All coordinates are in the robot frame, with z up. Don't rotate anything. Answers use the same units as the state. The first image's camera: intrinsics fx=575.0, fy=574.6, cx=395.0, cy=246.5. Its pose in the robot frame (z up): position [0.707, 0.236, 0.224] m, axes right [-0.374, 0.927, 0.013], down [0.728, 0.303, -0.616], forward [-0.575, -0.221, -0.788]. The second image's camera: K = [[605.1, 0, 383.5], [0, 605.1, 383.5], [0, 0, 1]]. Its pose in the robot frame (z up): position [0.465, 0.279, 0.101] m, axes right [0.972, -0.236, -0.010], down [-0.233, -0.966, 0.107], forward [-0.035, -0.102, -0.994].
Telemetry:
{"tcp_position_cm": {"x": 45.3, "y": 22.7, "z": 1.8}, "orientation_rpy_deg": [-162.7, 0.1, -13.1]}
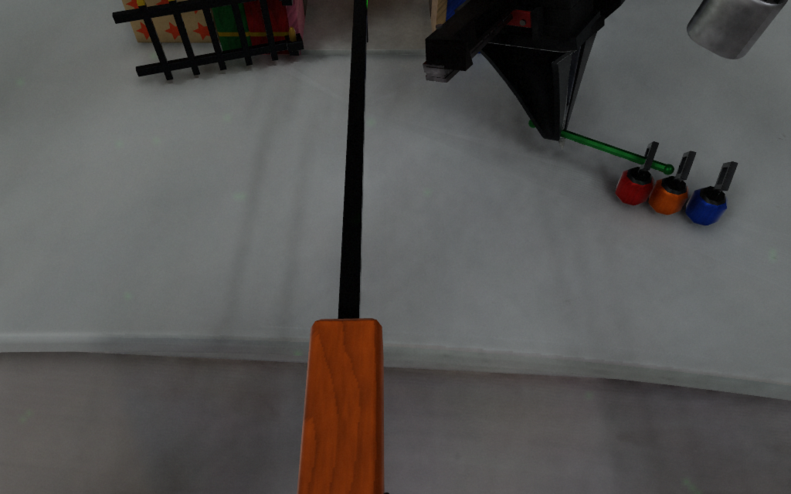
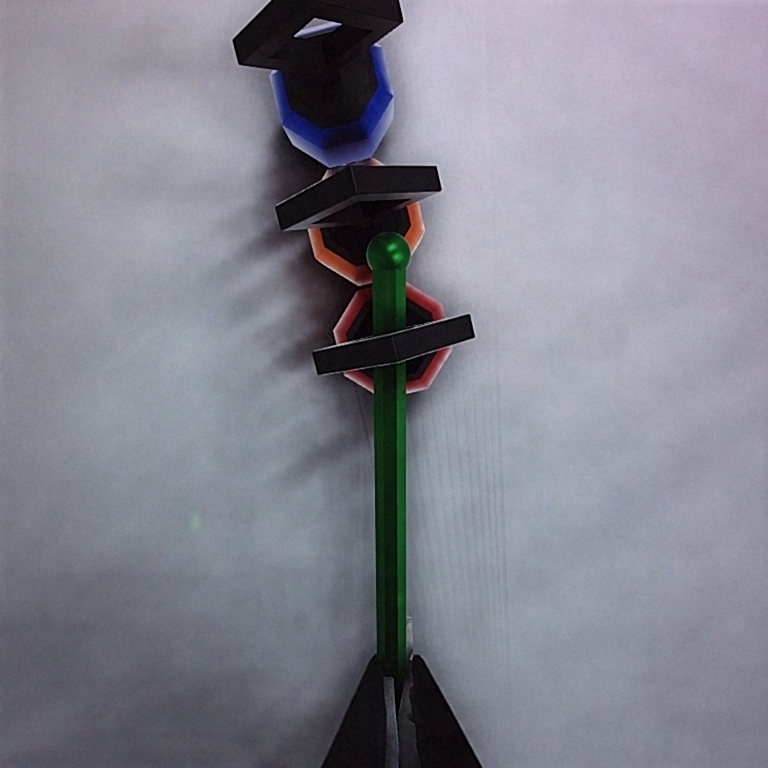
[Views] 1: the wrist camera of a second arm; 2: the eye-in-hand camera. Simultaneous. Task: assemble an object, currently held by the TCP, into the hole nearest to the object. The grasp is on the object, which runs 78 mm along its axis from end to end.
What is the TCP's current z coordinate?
1.8 cm
